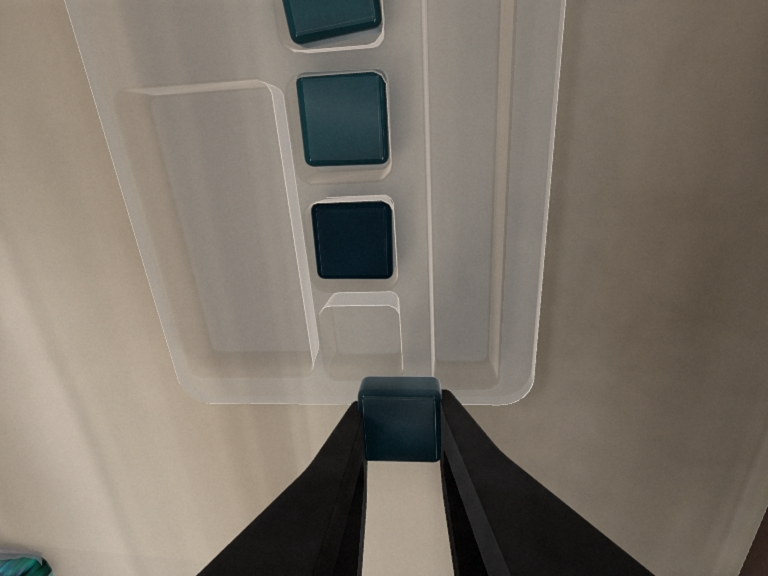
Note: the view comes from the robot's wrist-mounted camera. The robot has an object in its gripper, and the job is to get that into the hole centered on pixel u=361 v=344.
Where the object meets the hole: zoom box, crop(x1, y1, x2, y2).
crop(240, 220, 540, 520)
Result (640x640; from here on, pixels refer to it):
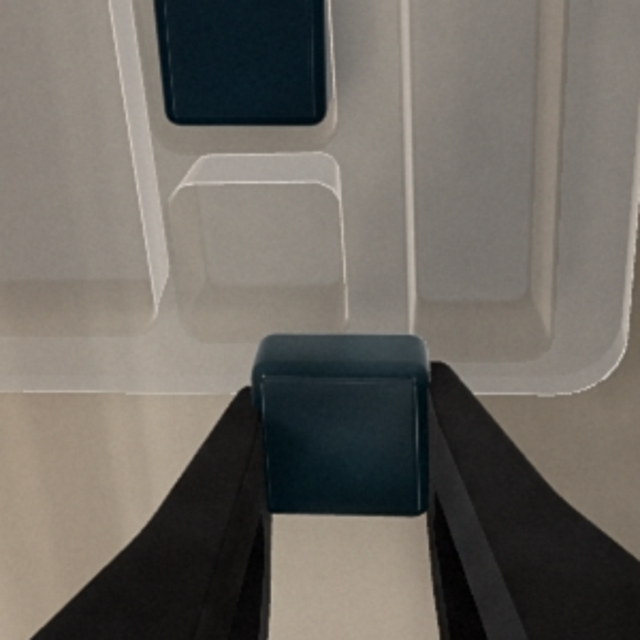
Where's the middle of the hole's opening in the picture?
(258, 266)
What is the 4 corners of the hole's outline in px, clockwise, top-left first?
(162, 186), (340, 182), (349, 341), (184, 342)
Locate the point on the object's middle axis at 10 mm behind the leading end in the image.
(340, 449)
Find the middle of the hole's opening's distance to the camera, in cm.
11.7 cm
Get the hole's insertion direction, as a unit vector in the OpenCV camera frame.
[0.09, -0.39, 0.92]
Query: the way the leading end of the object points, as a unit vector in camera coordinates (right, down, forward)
[0.09, -0.30, 0.95]
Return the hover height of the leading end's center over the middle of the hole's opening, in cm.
0.8
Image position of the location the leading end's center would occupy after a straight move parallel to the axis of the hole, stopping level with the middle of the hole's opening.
(348, 359)
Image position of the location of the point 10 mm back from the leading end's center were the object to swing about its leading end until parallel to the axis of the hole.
(340, 456)
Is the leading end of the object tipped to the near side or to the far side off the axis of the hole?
far side
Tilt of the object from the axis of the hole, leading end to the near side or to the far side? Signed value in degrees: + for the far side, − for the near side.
+6
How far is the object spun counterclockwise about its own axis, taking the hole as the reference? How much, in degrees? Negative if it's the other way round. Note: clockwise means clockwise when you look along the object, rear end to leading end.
-1
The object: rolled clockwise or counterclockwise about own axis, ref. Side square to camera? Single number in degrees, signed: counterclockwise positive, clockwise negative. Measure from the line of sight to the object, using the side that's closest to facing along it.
+6
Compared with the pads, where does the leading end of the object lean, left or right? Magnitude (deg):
4 degrees right
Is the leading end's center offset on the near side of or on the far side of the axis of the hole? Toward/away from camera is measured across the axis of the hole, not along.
far side
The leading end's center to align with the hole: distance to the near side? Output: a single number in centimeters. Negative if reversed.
+1.2
